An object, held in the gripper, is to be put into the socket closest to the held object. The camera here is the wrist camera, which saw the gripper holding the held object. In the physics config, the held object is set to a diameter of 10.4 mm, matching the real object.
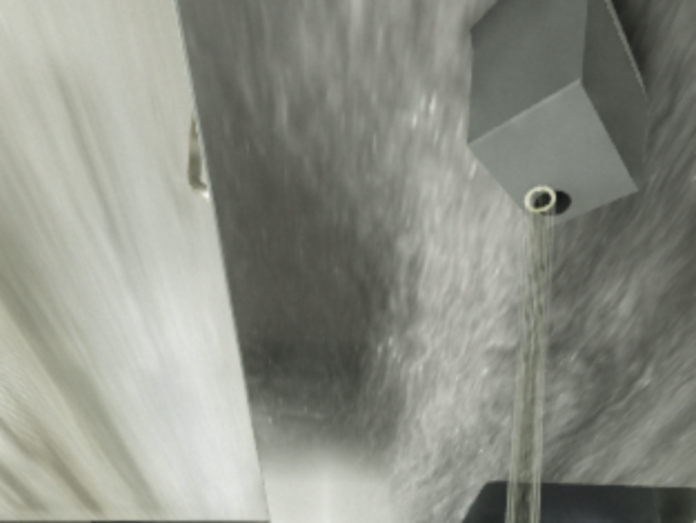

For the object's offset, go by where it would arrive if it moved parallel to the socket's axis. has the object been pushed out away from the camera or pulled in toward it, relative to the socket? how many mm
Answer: pulled in toward the camera, 3.8 mm

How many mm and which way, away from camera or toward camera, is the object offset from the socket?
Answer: 3.8 mm toward the camera.

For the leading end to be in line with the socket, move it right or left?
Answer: Right

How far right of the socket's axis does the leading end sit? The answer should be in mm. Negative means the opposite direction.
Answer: -4.3

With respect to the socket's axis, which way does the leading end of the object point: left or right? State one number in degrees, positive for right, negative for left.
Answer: -1

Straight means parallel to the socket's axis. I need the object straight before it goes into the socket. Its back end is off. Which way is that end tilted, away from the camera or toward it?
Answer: Toward the camera.

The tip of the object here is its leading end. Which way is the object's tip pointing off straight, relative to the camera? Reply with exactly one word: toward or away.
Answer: away
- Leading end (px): (539, 199)
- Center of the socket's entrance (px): (552, 203)
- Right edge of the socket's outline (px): (571, 202)
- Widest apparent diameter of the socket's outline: 37 px
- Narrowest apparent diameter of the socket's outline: 25 px
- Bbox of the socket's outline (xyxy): [534, 190, 571, 216]
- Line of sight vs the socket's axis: 56°
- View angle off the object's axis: 49°
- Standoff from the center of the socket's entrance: 0.8 mm
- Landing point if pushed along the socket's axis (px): (540, 196)
